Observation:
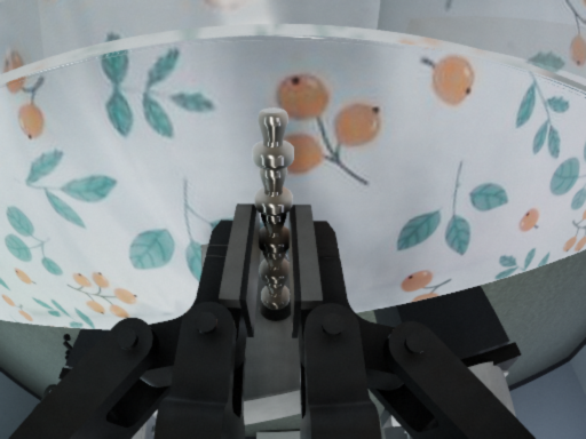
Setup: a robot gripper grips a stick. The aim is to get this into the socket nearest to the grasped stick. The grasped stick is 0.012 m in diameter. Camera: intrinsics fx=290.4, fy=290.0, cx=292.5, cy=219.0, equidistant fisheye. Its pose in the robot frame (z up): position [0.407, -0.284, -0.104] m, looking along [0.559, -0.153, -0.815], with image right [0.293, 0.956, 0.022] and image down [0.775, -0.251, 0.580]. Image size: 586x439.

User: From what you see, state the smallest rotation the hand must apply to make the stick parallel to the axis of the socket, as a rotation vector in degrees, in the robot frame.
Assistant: [0, -1, 0]
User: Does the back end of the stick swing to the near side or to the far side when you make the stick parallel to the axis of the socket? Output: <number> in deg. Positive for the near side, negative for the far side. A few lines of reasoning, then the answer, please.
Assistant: If it were straight, the stick would be seen about 39° from end-on
It's seen about 38° from end-on
Its back end leans 39 - 38 = 1° to the near side, so its leading end points to the far side
Answer: -1
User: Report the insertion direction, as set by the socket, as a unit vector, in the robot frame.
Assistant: [0.95, -0.32, 0.00]
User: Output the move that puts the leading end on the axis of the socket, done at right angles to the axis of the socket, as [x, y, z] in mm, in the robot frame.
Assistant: [0.1, 0.2, 1.5]
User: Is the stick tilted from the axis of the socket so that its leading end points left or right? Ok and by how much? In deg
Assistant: 0 degrees
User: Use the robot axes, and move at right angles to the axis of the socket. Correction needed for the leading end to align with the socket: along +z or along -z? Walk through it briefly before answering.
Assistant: Move right ≈ 0.1 mm, along [0.32, 0.95, -0.04]
Move to the far side ≈ -1.5 mm, along [-0.01, -0.04, -1.00]
z: 0.1 × -0.04 + -1.5 × -1.0 = 1.5 mm
Answer: +z
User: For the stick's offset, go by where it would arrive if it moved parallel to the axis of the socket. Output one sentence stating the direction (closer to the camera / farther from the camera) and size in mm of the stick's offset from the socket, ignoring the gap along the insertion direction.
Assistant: The stick is 1.5 mm farther from the camera.
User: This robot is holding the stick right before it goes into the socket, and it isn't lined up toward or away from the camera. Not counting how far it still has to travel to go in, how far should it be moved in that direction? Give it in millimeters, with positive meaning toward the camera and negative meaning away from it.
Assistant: +1.5 mm
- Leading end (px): [275, 300]
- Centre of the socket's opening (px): [276, 307]
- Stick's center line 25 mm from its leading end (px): [274, 258]
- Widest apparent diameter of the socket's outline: 34 px
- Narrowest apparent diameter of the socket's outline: 26 px
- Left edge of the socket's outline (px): [259, 307]
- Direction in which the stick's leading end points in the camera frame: [-0.03, 0.81, 0.59]
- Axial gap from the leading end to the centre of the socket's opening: 3.1 mm
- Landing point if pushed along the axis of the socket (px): [275, 304]
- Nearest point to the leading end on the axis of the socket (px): [276, 302]
